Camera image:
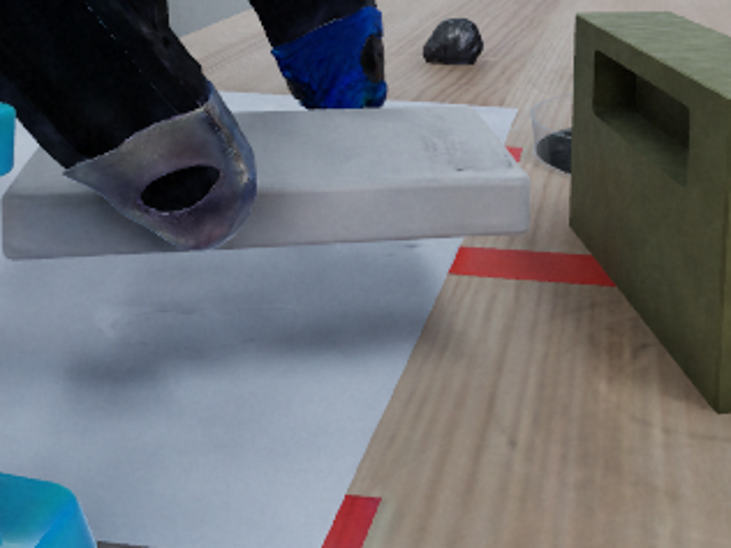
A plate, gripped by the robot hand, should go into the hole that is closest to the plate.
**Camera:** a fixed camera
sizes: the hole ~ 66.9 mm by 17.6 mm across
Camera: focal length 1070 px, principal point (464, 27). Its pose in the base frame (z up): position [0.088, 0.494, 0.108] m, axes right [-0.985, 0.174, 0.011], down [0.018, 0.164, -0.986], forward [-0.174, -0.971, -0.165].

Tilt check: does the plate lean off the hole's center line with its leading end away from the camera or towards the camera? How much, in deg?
0 deg
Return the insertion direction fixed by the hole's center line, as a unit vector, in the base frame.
[-1.00, 0.00, 0.00]
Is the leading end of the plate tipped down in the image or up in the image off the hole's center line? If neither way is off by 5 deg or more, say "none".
none
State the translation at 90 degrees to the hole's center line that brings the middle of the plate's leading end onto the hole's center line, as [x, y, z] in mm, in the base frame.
[0.0, -1.5, 10.9]
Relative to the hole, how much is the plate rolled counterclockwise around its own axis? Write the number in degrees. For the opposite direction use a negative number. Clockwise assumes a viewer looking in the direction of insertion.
0
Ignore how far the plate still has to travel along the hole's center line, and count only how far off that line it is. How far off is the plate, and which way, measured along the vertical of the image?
11 mm toward the bottom
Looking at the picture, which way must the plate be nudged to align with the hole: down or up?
Up
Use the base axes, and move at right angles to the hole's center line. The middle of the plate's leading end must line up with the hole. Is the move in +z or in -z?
+z
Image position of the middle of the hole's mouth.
(634, 110)
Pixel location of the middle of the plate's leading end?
(501, 162)
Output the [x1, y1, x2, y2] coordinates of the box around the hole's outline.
[592, 47, 690, 190]
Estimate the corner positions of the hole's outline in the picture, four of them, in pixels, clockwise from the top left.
(594, 47), (690, 107), (686, 190), (592, 112)
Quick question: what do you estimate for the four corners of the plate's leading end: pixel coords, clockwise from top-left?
(476, 105), (534, 175), (532, 235), (475, 152)
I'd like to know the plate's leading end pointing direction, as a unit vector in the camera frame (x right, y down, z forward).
[0.98, -0.01, 0.18]
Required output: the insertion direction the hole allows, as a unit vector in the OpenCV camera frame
[0.98, -0.02, 0.17]
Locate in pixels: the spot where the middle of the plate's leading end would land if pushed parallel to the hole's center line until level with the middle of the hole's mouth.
(635, 157)
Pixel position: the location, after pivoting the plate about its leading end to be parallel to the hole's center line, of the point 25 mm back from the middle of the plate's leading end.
(393, 167)
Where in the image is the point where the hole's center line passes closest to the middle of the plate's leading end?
(500, 115)
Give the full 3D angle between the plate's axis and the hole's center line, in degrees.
0
